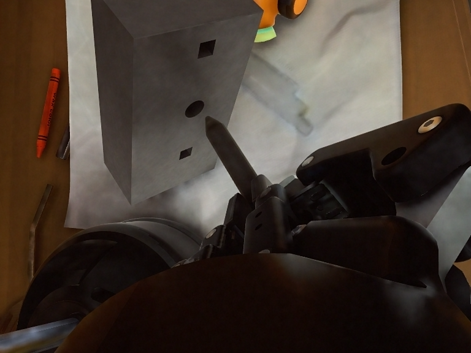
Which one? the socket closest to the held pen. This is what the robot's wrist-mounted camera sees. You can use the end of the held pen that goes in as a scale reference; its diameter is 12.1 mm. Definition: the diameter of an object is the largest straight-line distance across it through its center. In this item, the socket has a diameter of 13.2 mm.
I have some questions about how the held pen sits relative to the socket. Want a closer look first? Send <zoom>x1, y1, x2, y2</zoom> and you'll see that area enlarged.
<zoom>170, 80, 270, 180</zoom>
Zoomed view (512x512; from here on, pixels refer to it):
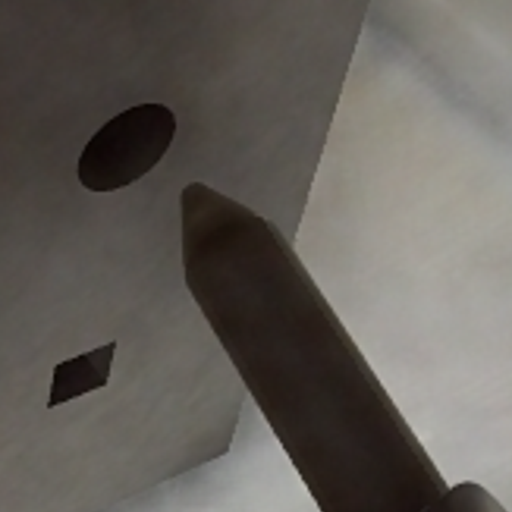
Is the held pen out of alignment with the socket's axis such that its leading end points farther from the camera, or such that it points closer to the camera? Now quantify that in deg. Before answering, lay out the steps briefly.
If it were straight, the held pen would be seen about 59° from end-on
It's seen about 46° from end-on
Its tail end leans 59 - 46 = 13° closer to the camera, so its leading end points farther from the camera
Final answer: Farther, 13°
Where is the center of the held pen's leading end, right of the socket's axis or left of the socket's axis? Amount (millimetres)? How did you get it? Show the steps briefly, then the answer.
Leading end at (191, 190), socket at (127, 148)
Gap along the axis ≈ 8.5 mm
Pushed straight in, it lands at (151, 141)
Its miss has a component of 23.4 px right
Scale that way ≈ 8.7 px/mm
Offset = 23.4 / 8.7 = 2.7 mm
Final answer: Right, 2.7 mm
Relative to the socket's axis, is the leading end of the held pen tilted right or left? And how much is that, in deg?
Right, 5°
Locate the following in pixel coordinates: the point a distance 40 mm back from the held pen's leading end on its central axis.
(343, 433)
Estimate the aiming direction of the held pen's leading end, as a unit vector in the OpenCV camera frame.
[-0.43, -0.71, 0.56]
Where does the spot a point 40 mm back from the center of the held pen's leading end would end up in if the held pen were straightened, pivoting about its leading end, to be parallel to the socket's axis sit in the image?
(398, 445)
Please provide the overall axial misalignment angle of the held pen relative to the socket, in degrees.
14°
